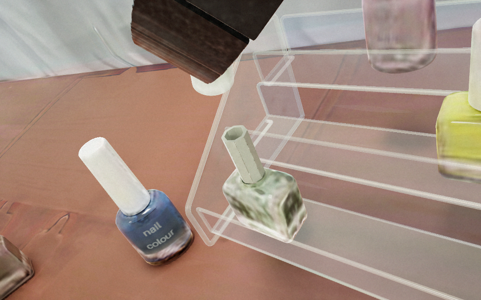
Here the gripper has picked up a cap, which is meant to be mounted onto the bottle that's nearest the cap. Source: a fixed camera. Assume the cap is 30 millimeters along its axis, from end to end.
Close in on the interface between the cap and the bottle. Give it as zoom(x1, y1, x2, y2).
zoom(180, 40, 310, 170)
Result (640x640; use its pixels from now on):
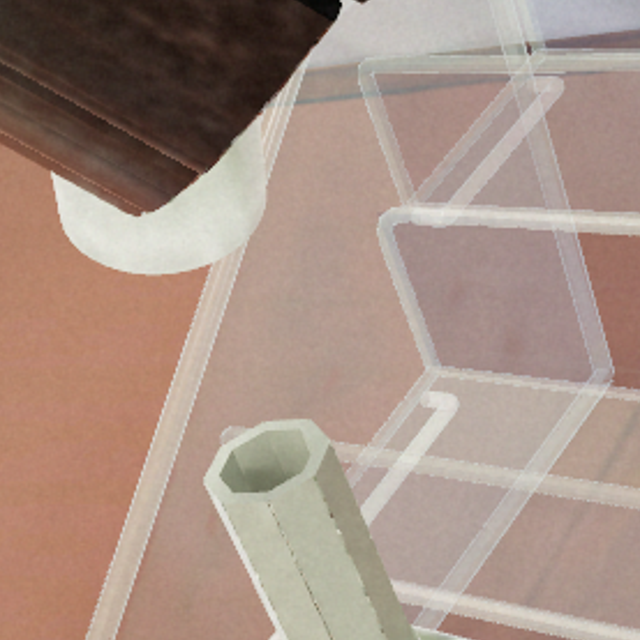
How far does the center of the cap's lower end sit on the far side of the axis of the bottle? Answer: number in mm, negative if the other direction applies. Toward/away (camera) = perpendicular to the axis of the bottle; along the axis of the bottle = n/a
-6
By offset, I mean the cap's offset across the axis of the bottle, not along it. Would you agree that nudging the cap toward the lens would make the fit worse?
Yes
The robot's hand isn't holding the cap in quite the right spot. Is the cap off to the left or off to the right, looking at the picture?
It's off to the right.
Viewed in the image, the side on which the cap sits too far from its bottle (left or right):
Right
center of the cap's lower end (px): [162, 200]
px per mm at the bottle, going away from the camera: 6.2
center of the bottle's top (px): [266, 460]
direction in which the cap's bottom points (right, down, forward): [0.04, 0.59, 0.80]
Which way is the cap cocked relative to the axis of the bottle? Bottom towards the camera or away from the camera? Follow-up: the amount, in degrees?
18° away
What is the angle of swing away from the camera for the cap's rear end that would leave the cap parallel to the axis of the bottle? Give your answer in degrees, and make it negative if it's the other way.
18
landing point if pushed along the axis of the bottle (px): [293, 490]
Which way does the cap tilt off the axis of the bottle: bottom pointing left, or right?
left
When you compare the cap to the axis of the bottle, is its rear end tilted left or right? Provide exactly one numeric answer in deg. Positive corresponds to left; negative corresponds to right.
-12
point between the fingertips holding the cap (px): [7, 5]
